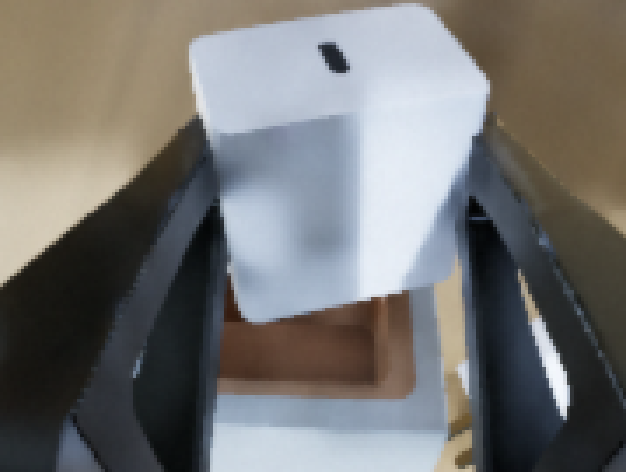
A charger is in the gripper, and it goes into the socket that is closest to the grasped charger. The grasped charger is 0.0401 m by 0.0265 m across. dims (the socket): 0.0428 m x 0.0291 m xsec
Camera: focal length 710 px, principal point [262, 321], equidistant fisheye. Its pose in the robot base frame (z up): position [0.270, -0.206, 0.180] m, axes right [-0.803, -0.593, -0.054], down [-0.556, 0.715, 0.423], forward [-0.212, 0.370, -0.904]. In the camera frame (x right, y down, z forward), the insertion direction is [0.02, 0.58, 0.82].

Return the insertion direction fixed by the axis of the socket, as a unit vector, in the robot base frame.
[-0.51, 0.70, -0.49]
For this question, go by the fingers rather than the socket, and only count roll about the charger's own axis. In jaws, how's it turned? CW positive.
-17°
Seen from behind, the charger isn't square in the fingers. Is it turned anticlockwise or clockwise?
anticlockwise
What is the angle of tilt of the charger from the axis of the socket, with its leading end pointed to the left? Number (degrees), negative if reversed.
-3
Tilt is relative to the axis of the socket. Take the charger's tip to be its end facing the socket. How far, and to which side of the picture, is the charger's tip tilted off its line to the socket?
3° to the right
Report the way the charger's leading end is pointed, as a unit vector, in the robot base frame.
[-0.55, 0.67, -0.49]
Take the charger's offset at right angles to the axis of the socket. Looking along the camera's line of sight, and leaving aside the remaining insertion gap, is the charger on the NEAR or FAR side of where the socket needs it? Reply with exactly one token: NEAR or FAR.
FAR
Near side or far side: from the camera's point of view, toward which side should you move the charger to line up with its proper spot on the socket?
Near side
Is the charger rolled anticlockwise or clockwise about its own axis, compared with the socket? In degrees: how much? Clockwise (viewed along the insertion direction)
anticlockwise, 16°
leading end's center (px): [333, 301]
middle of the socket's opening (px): [284, 320]
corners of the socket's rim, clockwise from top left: [190, 263], [384, 269], [391, 384], [173, 376]
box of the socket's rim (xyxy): [173, 263, 391, 384]
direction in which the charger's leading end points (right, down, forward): [0.07, 0.58, 0.81]
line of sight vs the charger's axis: 37°
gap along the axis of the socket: 3 mm
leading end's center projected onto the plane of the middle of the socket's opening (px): [332, 311]
